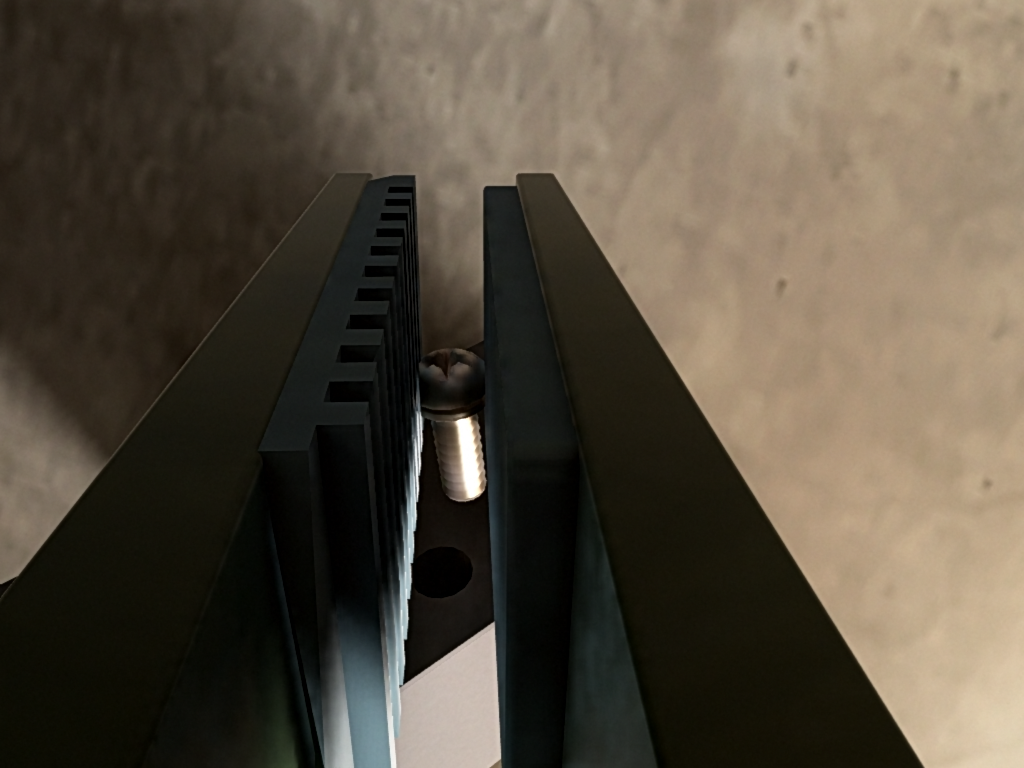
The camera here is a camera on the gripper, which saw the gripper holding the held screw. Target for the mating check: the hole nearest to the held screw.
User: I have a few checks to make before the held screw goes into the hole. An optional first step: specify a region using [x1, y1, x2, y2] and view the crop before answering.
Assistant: [330, 310, 650, 630]
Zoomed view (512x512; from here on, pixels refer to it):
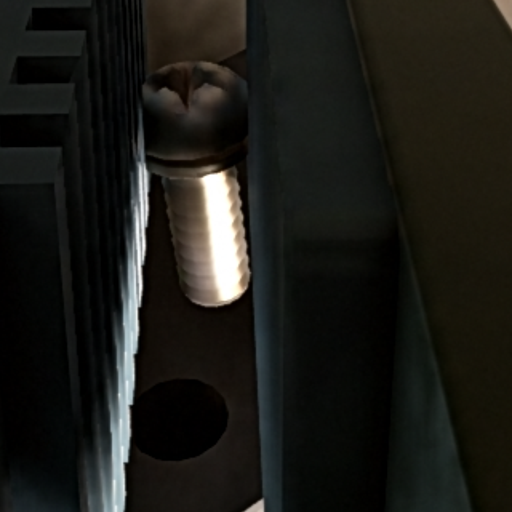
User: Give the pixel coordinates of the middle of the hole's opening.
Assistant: (178, 418)
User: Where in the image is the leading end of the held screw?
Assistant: (215, 283)
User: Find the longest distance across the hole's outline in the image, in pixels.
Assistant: 103 px
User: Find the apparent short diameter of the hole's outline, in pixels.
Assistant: 81 px
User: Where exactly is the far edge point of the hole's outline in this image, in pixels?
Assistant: (172, 379)
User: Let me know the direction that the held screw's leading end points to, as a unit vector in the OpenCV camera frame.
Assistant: [0.08, 0.80, 0.60]
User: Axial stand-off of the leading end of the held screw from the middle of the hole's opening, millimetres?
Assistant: 12.8 mm
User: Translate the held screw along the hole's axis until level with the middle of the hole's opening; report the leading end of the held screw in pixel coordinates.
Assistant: (232, 406)
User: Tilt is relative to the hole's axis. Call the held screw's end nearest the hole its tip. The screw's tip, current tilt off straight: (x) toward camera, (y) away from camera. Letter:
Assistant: x
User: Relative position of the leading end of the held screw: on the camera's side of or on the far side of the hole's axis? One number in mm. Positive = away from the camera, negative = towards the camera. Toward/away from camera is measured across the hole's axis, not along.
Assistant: 0.2
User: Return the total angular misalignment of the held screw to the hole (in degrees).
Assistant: 3°
